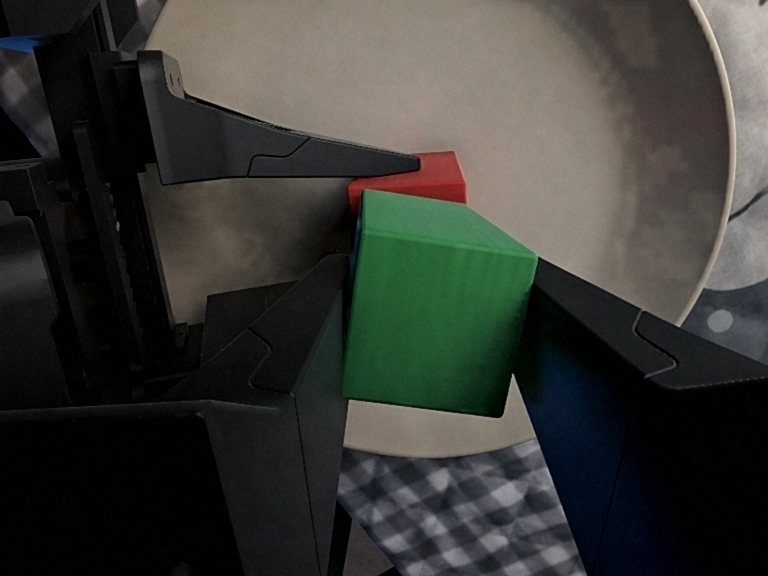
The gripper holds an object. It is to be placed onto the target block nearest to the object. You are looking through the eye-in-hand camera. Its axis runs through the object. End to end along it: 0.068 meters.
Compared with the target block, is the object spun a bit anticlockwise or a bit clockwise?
clockwise

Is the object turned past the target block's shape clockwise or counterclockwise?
clockwise

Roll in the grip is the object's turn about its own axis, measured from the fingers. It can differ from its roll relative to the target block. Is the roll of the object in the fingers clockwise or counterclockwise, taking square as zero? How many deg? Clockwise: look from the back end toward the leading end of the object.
11.2 deg clockwise

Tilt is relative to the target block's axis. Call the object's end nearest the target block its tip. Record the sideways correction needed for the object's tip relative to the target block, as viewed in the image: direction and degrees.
Right, 5.4°

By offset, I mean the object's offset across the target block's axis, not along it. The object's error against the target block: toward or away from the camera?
Away

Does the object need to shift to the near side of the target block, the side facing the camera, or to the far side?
near

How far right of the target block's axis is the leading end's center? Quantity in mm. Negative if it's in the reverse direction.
-0.5

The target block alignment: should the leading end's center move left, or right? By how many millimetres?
0.5 mm right

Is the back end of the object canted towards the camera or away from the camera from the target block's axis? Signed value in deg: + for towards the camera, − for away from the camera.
7.0

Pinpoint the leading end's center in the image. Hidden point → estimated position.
(405, 248)

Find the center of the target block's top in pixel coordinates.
(408, 242)

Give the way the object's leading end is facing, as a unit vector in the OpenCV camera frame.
[-0.03, -0.25, 0.97]

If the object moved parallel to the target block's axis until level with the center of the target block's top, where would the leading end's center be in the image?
(406, 244)

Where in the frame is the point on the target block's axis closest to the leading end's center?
(408, 246)
